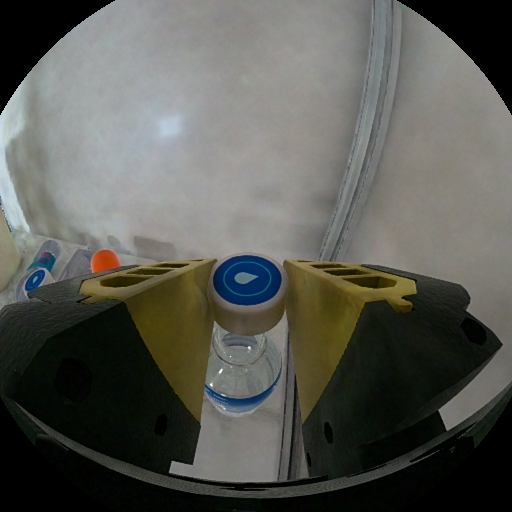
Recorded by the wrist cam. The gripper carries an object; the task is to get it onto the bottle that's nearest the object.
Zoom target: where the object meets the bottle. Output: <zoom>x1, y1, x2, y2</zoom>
<zoom>190, 240, 310, 360</zoom>
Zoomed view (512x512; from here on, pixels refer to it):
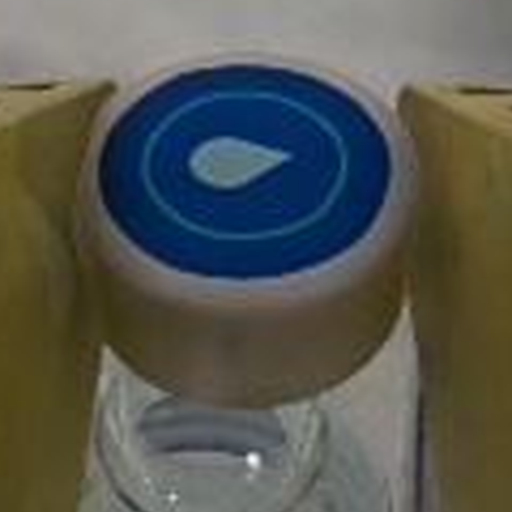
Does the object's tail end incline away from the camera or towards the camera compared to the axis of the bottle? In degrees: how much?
1° towards
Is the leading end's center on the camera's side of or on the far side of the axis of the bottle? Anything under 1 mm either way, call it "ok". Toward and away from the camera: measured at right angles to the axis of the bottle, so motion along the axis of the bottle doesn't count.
ok
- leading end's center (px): x=245, y=268
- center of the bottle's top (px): x=216, y=378
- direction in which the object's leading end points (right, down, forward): [-0.02, 0.76, 0.65]
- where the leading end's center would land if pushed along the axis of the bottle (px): x=233, y=383
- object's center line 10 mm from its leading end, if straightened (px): x=253, y=199
